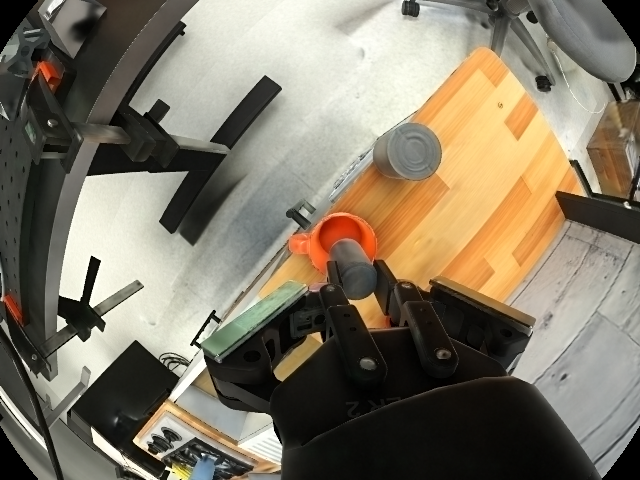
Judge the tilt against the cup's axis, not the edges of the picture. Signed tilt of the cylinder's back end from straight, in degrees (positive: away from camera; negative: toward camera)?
+2.4°
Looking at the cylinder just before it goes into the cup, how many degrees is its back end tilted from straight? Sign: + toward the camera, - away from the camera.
-2.4°
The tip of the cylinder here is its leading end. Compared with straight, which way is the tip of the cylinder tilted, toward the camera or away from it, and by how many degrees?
Toward the camera, 2.4°
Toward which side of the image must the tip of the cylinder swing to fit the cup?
Right
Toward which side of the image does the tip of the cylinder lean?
Left
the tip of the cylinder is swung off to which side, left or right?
left
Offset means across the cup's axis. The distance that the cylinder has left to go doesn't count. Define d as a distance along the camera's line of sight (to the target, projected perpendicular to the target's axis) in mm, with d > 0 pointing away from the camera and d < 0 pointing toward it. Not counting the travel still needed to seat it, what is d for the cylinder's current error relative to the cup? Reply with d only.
5.1
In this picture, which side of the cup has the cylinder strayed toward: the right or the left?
It has strayed toward the right.
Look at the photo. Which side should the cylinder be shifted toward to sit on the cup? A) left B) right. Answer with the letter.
A
